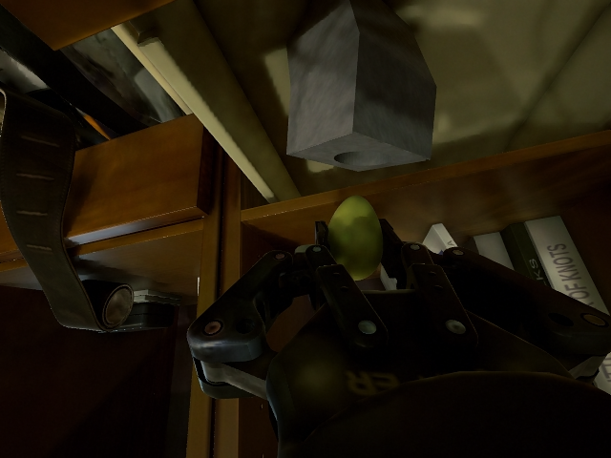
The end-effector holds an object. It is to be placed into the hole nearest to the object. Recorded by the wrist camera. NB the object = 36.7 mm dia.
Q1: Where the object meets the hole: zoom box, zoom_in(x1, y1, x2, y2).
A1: zoom_in(260, 100, 460, 300)
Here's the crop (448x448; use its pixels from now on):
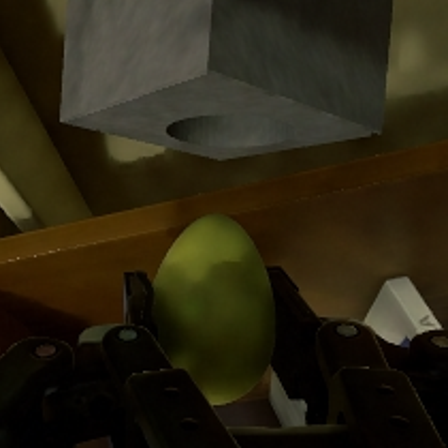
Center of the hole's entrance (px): [229, 132]
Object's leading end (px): [216, 214]
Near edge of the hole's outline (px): [231, 114]
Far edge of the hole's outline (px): [228, 147]
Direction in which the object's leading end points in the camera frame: [0.06, -1.00, -0.04]
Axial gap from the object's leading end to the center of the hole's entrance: 26.4 mm
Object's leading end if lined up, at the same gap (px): [223, 219]
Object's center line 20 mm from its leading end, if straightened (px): [211, 284]
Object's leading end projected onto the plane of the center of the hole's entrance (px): [223, 119]

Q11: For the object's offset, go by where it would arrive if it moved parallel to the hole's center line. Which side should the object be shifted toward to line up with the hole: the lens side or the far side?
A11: the far side

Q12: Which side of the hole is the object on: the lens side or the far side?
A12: the lens side
